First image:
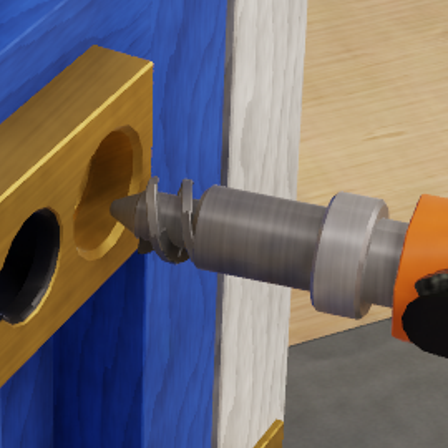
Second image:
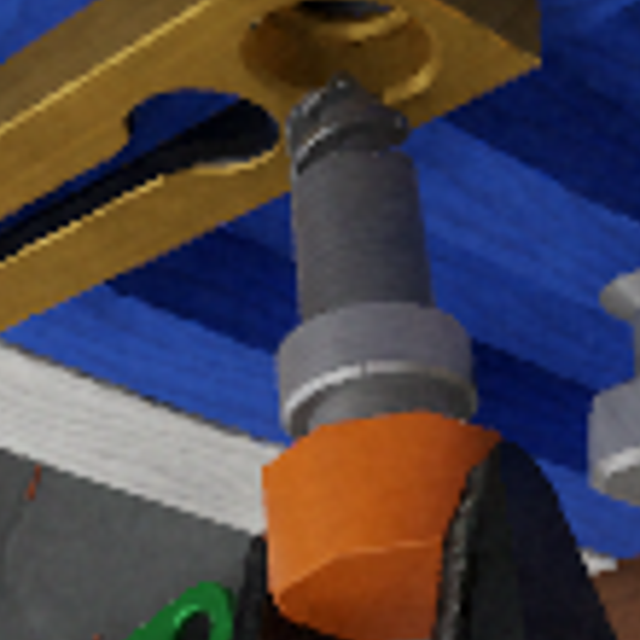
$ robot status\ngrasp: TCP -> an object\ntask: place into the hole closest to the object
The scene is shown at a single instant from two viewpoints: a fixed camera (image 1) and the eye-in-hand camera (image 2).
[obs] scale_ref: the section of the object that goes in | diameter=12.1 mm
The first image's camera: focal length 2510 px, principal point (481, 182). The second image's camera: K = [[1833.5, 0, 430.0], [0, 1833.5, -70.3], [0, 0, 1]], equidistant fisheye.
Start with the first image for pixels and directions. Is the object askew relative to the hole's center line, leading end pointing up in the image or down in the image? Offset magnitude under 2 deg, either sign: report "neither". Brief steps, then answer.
Leading end at (111, 207)
30 mm back along its center line: (317, 248)
If it were straight, that would be at (304, 266)
The difference has a component of 20.9 px up in the image
At about 7.27 px/mm, that's 20.9 / 7.27 = 2.9 mm
Its rear end leans asin(2.9 / 30) = 6° that way, so its leading end points down in the image
Final answer: down

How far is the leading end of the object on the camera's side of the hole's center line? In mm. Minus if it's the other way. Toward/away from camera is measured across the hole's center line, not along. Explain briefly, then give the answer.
The first image: leading end at (111, 207), hole at (106, 192)
The second image: leading end at (341, 75), hole at (341, 52)
Let g be the gap along the axis, d the offset away from the first image's camera, and s the offset downward in the first image
s ≈ 1.9 mm
In the first image it looks 1.3 mm out along the axis: 0.91 g + 0.41 d = 1.3
In the second image it looks 0.2 mm across the axis (right is positive): 0.98 d + 0.19 s = 0.2
Solving: g = 1.5 mm, d = -0.2 mm
Final answer: 0.2

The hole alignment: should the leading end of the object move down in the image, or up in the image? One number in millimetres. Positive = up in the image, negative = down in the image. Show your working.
Leading end at (111, 207), hole at (106, 192)
Gap along the axis ≈ 1.5 mm
Pushed straight in, it lands at (101, 204)
Its miss has a component of 13.2 px down in the image
Scale that way ≈ 7.13 px/mm
Offset = 13.2 / 7.13 = 1.9 mm
Final answer: 1.9

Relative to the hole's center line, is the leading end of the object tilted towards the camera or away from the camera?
towards
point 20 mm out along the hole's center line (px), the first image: (234, 231)
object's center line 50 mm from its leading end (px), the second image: (395, 541)
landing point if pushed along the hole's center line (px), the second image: (342, 63)

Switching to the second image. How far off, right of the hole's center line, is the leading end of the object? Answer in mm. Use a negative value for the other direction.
0.2
